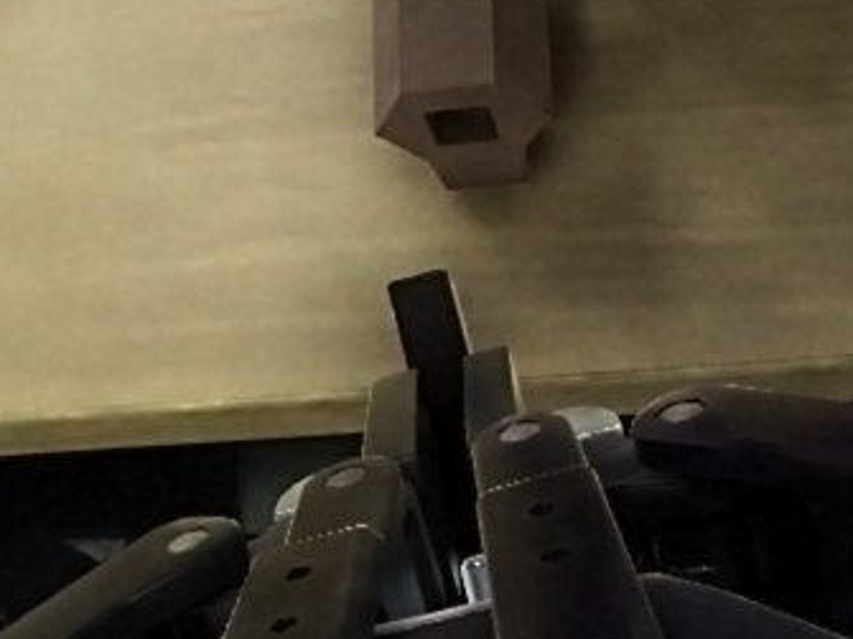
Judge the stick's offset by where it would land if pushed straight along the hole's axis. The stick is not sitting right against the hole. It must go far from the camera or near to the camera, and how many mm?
Far from the camera, by 6.0 mm.
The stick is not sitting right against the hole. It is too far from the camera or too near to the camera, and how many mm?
Too near to the camera, by 6.0 mm.
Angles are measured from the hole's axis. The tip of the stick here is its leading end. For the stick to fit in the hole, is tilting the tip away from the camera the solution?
Yes
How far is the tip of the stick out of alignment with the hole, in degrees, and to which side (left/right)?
12.9 degrees, left
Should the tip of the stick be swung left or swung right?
It should be swung right.
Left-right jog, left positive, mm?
-7.4 mm
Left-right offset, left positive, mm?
7.4 mm
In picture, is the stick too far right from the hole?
No
